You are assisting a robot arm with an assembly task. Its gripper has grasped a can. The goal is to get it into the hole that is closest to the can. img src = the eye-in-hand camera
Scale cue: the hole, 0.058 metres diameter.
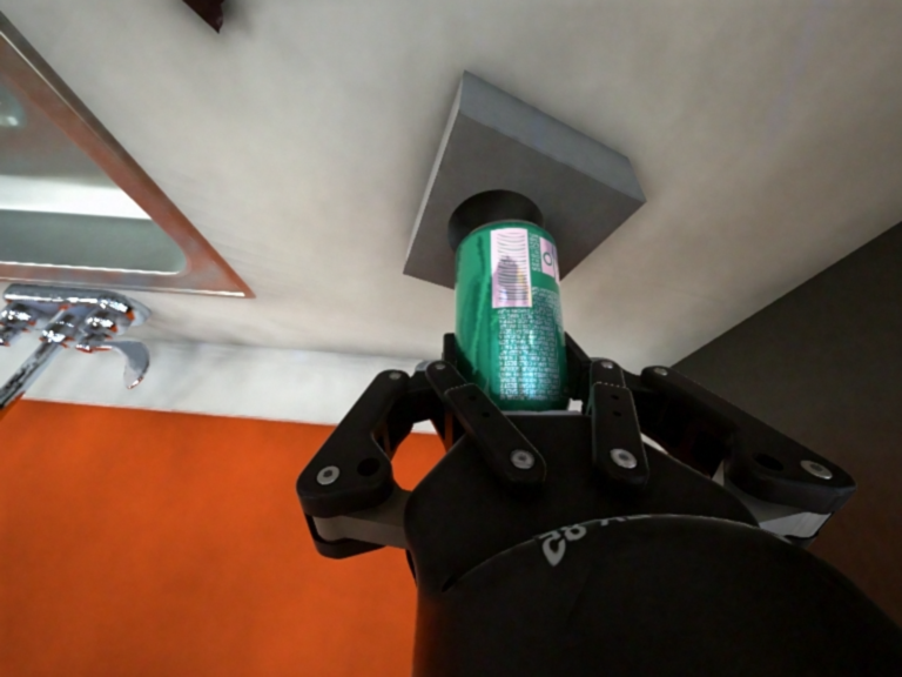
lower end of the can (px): (503, 244)
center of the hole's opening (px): (494, 235)
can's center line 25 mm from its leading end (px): (505, 283)
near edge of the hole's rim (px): (493, 189)
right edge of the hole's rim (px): (544, 231)
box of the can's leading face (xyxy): [463, 217, 546, 265]
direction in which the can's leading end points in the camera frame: [0.01, -0.97, 0.26]
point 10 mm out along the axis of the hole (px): (494, 246)
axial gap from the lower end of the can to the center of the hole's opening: 8 mm
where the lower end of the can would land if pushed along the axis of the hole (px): (503, 235)

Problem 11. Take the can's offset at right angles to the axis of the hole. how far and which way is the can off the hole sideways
5 mm right

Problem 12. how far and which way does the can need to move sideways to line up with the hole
5 mm left

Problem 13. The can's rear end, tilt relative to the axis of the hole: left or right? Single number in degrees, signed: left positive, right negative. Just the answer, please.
-1

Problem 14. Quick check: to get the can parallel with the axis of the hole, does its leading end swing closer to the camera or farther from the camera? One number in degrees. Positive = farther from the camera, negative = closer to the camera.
+16
